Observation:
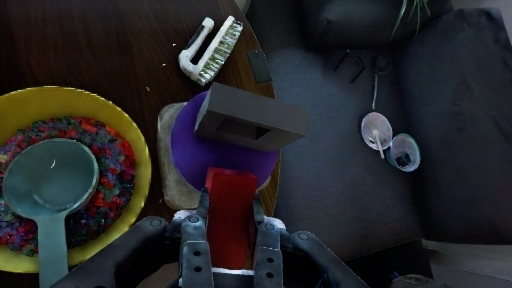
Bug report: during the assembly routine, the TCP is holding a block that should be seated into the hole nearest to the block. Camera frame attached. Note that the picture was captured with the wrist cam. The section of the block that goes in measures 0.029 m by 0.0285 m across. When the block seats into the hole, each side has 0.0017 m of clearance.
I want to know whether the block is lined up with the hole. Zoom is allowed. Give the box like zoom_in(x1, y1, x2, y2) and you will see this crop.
zoom_in(110, 58, 340, 288)
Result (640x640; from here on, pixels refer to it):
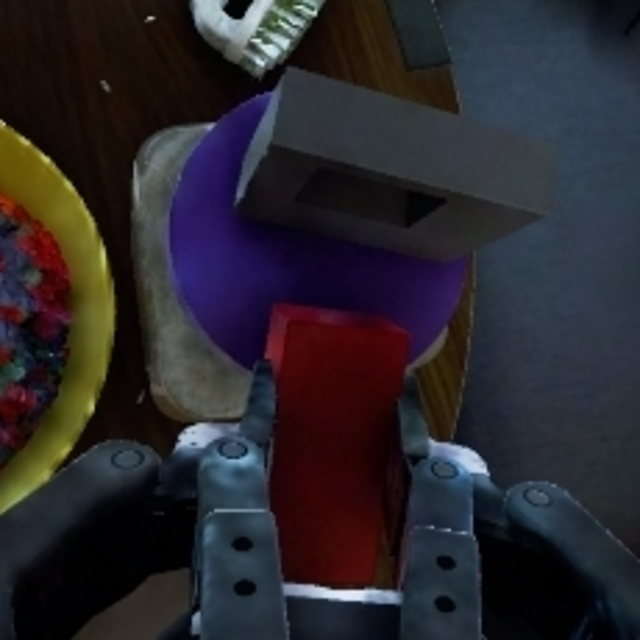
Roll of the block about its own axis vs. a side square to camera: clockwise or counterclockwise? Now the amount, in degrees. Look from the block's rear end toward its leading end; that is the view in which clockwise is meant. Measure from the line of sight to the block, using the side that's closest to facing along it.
12.5 degrees clockwise
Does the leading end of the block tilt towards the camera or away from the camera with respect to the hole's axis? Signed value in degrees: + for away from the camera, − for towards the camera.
-16.2
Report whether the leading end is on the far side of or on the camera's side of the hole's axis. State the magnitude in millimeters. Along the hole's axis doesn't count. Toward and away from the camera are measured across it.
Unclear from this view: probably between 4 mm to the camera's side and 6 mm to the far side. A closer look or another angle would help.
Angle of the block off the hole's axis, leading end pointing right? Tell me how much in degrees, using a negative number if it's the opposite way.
-1.2
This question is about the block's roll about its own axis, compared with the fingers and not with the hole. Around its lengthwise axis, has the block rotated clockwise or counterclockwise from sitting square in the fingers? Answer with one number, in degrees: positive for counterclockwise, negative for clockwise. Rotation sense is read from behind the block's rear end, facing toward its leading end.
-8.6
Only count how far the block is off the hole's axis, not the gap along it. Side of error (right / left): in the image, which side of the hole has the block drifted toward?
Left
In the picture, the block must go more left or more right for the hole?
More right
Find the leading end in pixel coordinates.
(339, 317)
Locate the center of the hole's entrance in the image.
(366, 200)
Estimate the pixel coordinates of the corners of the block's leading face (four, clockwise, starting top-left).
(272, 302), (381, 315), (412, 333), (288, 319)
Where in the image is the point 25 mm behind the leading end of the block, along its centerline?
(323, 418)
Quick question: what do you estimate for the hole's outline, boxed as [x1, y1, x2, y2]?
[291, 166, 449, 228]
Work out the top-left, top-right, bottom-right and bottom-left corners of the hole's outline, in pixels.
(318, 166), (449, 200), (406, 228), (291, 200)
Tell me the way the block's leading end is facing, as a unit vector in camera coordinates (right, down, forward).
[0.15, -0.99, -0.02]
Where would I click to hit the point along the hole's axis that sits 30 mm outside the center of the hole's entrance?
(346, 316)
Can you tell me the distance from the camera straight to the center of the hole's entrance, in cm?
20.7 cm
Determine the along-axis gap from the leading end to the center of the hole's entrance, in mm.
30
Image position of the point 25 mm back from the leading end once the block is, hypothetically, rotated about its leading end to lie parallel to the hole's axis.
(320, 421)
